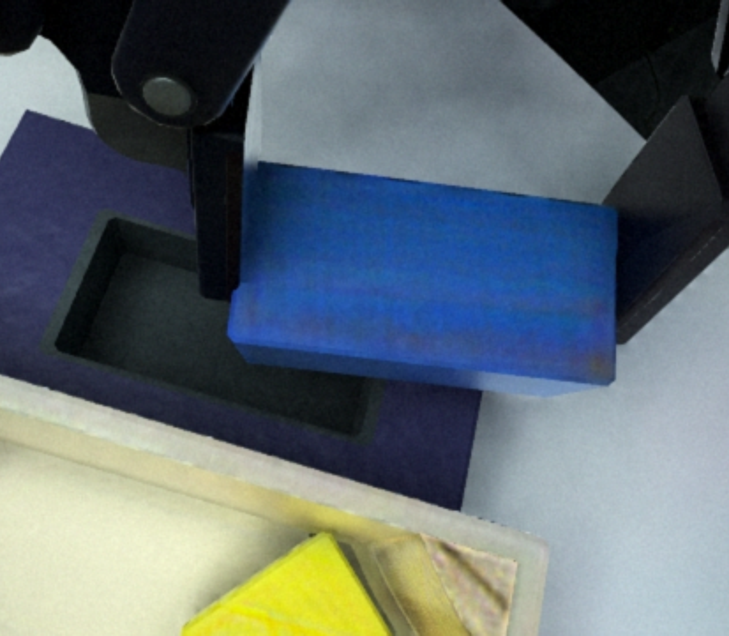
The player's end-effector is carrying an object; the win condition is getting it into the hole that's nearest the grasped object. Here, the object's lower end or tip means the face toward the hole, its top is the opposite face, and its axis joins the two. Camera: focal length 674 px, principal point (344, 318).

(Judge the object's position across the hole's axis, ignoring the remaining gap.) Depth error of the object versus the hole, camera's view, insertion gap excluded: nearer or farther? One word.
farther
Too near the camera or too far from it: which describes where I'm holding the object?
Too far from it.
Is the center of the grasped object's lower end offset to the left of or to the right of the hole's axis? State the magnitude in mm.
right, 31 mm
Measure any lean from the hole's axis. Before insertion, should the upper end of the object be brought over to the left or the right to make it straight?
right
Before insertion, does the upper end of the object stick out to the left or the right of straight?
left
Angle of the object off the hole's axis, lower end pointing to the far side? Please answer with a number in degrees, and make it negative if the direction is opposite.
11.0
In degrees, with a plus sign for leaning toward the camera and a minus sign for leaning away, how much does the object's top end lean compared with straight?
+11.0°
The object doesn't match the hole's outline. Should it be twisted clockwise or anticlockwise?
clockwise
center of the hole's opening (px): (231, 323)
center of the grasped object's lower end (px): (404, 306)
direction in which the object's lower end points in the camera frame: [-0.06, 0.18, 0.98]
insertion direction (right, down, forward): [-0.15, 0.35, 0.93]
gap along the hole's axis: 8 mm
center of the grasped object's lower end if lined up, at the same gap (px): (230, 309)
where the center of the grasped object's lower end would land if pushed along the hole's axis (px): (395, 320)
